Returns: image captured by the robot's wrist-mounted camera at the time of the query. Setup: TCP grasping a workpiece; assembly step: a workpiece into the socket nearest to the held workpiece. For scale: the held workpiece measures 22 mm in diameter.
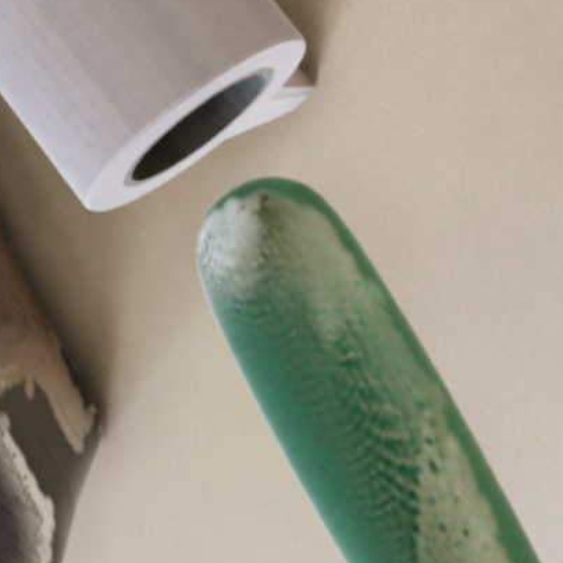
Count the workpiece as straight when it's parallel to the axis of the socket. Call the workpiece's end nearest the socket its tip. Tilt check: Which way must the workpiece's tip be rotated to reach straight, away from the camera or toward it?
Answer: The tip must be rotated 8° toward the camera.
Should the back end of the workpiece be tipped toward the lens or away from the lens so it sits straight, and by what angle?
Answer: Away from the lens, 8°
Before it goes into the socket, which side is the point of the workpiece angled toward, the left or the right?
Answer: It's angled toward the right.
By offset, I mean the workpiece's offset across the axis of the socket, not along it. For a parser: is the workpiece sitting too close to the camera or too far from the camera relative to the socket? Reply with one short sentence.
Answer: It is too close to the camera.
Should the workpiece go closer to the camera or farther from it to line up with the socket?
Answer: Farther
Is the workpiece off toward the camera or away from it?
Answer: toward
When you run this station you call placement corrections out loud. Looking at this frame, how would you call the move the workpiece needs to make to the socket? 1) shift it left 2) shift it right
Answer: 2
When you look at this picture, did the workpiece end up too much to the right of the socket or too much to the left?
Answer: left
